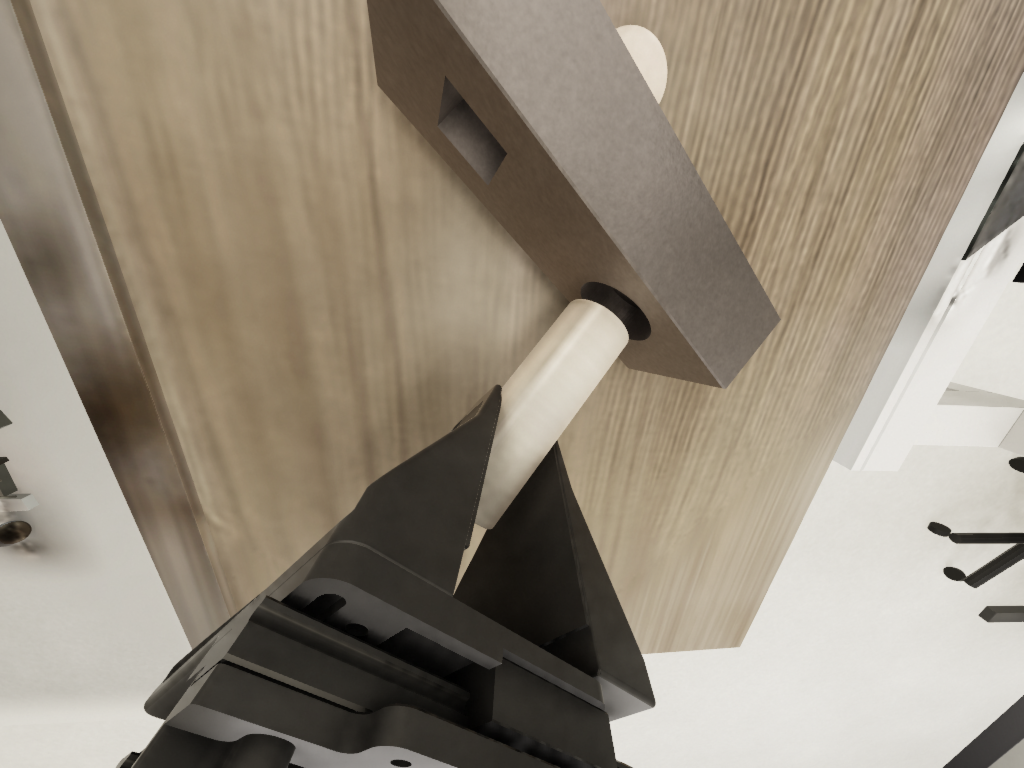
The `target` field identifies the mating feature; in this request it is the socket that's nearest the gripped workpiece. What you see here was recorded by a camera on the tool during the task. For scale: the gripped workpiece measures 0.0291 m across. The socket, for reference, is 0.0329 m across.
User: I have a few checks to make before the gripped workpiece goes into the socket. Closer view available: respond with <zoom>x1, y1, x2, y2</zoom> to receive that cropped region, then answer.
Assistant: <zoom>390, 150, 720, 480</zoom>
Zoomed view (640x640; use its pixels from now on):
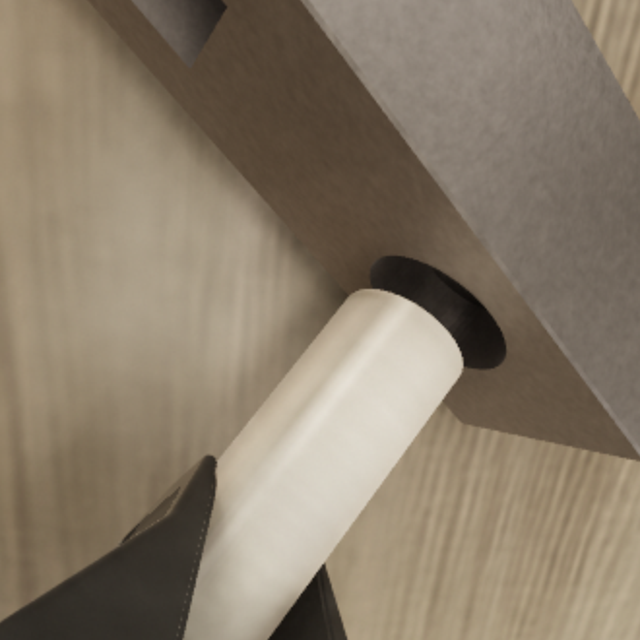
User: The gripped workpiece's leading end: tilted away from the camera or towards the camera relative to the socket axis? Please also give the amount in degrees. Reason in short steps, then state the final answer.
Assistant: If it were straight, the gripped workpiece would be seen about 69° from end-on
It's seen about 62° from end-on
Its tail end leans 69 - 62 = 7° towards the camera, so its leading end points away from the camera
Answer: 7 deg away
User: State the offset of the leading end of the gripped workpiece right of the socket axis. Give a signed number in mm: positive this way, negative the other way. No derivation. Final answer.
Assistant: -2.1
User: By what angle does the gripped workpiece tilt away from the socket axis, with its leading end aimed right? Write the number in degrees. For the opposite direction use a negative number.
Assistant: -3
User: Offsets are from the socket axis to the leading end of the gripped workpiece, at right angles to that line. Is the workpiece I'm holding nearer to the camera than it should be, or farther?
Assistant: It's farther than it should be.
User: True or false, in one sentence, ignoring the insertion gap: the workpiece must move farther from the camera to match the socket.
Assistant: False, it must not move farther from the camera.
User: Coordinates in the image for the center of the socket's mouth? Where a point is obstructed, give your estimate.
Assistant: [434, 315]
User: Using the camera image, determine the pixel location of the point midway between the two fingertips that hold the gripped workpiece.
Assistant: [250, 524]
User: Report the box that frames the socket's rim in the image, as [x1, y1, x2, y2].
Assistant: [370, 255, 506, 369]
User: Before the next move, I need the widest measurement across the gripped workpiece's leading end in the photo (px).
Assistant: 136
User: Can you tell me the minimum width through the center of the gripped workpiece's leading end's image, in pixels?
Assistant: 67
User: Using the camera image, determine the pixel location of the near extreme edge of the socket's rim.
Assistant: [461, 284]
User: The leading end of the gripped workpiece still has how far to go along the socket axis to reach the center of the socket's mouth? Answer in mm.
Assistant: 5.2 mm
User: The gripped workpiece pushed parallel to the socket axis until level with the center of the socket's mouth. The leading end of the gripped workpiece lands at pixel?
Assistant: [416, 320]
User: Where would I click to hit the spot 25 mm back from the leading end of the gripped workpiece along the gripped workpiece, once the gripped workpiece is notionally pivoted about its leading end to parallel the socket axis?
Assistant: [327, 426]
